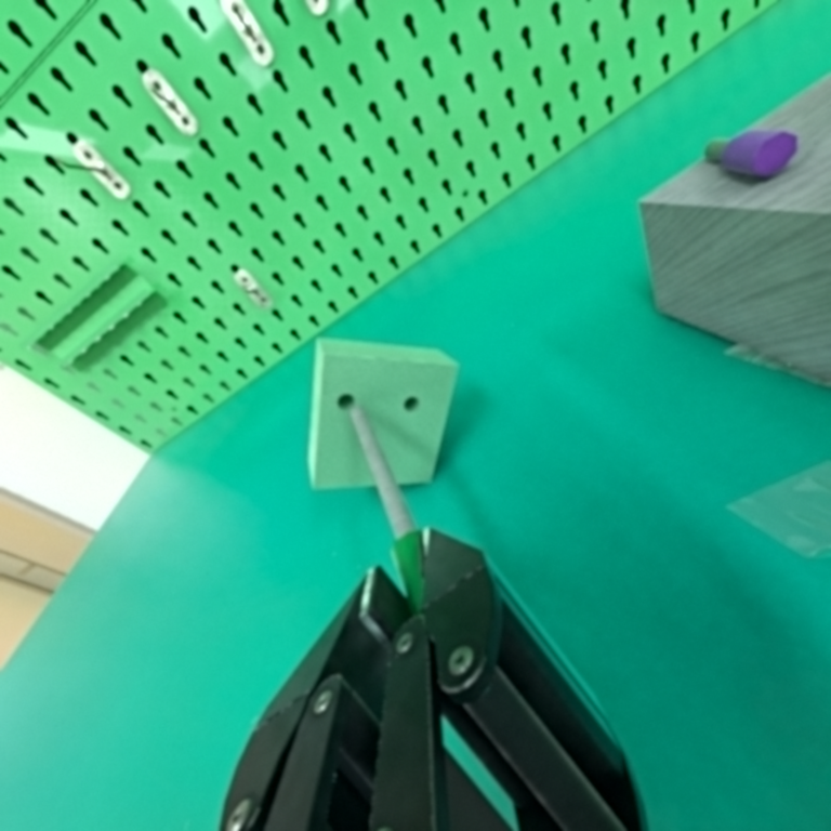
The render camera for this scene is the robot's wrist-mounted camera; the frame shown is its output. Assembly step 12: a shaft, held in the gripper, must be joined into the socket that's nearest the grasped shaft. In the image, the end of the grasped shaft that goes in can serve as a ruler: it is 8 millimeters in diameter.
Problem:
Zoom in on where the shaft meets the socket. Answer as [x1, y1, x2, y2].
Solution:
[310, 350, 420, 460]
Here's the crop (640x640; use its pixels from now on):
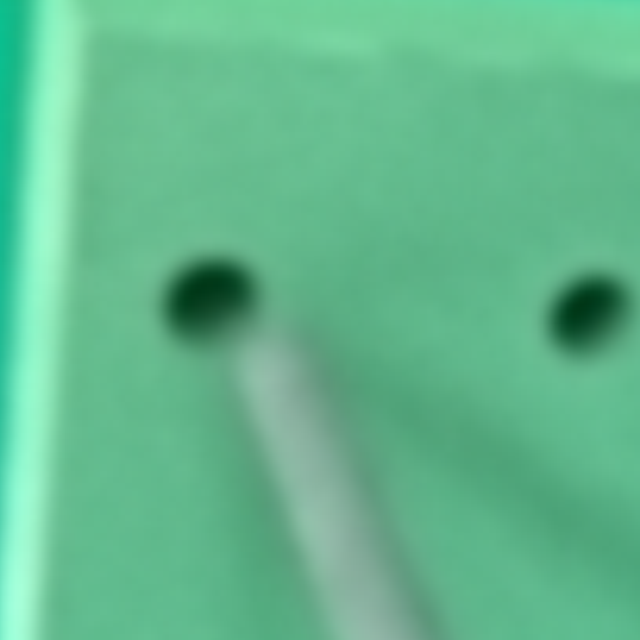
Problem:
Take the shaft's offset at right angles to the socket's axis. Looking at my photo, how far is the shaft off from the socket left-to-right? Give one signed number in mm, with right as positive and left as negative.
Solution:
+3.7 mm
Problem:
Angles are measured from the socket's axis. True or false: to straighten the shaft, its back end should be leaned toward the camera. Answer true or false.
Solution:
true
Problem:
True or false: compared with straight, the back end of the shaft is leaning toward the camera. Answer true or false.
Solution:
false
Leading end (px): (273, 347)
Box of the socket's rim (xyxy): [160, 256, 266, 353]
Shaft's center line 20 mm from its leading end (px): (320, 460)
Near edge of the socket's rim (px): (193, 260)
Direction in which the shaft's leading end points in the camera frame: [-0.34, -0.52, 0.78]
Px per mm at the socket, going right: 10.0
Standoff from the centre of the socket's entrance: 11.8 mm
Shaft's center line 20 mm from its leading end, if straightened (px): (317, 440)
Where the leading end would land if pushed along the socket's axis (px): (251, 299)
